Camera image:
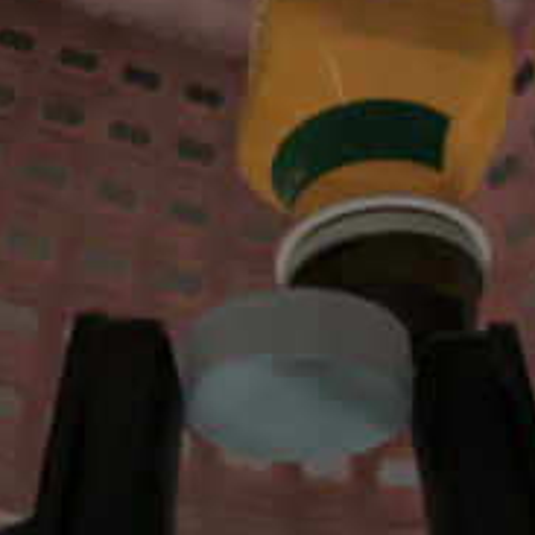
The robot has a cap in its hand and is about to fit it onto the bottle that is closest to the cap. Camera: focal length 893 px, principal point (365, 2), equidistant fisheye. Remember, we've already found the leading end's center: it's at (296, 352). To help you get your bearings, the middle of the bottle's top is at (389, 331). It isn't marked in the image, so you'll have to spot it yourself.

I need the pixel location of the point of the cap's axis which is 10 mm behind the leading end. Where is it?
(297, 402)

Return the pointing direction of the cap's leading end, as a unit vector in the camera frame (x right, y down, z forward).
[-0.07, -0.58, 0.81]

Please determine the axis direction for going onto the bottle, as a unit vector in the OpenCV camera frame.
[-0.05, -0.60, 0.80]

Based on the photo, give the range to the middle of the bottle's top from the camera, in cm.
16.8 cm

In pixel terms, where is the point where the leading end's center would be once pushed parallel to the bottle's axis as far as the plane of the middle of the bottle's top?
(296, 311)

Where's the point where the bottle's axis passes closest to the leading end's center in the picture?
(393, 371)

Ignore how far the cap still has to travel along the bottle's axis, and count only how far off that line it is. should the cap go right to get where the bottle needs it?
yes

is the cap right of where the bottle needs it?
no

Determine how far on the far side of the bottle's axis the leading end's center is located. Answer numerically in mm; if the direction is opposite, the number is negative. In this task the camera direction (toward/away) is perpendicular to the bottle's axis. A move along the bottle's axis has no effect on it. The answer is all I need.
-8.1
